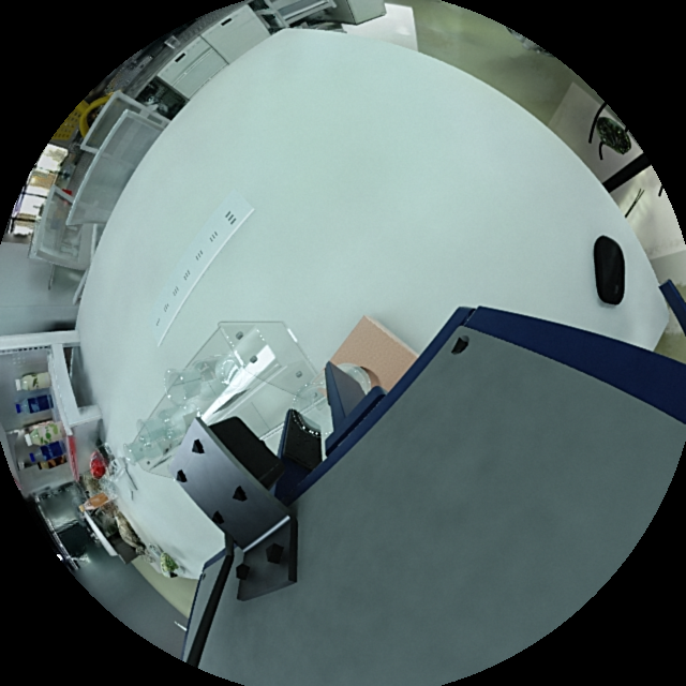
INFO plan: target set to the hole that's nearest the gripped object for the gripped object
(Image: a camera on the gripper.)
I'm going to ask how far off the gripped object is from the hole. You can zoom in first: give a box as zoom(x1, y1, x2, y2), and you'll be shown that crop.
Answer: zoom(290, 320, 410, 440)
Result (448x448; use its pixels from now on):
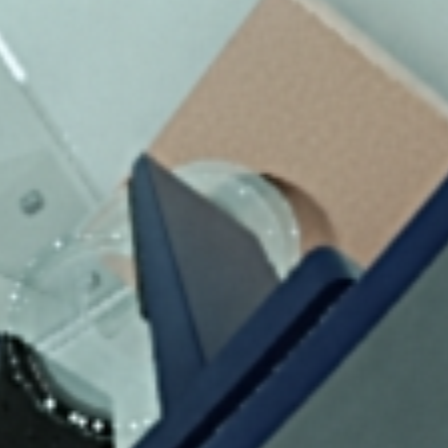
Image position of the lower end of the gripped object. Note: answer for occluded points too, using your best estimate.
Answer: [216, 246]
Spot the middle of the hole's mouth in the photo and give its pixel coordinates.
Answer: [258, 254]
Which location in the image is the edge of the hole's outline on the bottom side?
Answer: [257, 333]
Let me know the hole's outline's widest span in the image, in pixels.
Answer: 163 px
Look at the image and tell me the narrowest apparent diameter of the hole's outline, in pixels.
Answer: 153 px
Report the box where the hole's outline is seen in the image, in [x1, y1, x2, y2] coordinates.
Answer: [180, 173, 340, 332]
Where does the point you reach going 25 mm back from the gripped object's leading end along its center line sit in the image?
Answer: [194, 264]
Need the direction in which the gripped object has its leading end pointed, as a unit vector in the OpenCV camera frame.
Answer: [0.23, 0.00, 0.97]
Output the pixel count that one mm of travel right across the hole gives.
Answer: 3.6
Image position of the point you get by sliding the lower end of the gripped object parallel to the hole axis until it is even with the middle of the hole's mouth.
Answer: [234, 228]
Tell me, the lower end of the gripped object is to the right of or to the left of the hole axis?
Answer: left
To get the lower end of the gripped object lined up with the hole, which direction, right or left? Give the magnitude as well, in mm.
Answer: right, 6.8 mm
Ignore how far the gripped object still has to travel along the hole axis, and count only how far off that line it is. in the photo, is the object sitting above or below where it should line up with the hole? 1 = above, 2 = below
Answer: 1
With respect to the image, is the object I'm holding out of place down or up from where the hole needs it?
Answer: up
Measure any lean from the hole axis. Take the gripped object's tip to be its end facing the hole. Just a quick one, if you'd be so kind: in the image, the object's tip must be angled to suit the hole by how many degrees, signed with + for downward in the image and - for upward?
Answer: -4.5°
